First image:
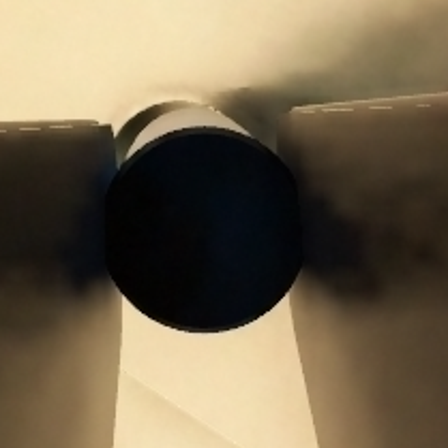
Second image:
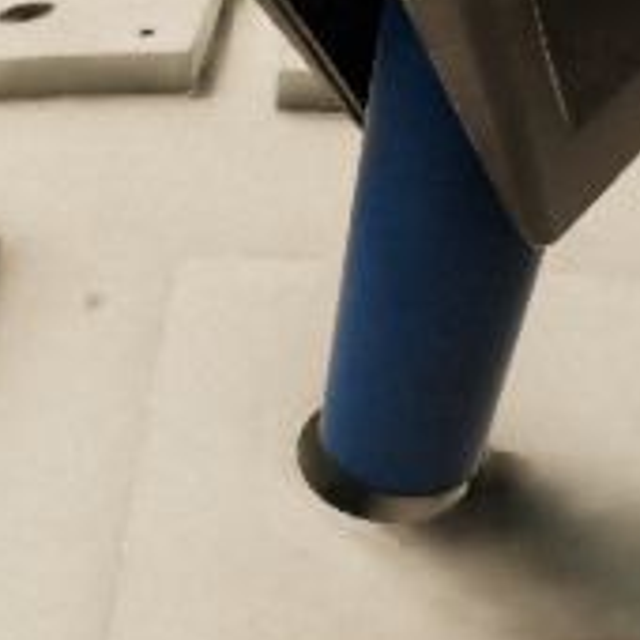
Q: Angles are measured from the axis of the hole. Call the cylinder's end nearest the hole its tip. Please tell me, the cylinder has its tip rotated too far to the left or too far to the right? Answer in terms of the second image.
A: Too far to the left.
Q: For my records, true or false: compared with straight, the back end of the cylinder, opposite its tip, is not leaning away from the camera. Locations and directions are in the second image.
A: False
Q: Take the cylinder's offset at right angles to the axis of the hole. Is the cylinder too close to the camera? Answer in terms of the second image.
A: Yes.
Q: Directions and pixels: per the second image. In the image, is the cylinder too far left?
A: No
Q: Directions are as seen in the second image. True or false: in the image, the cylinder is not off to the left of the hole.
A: True
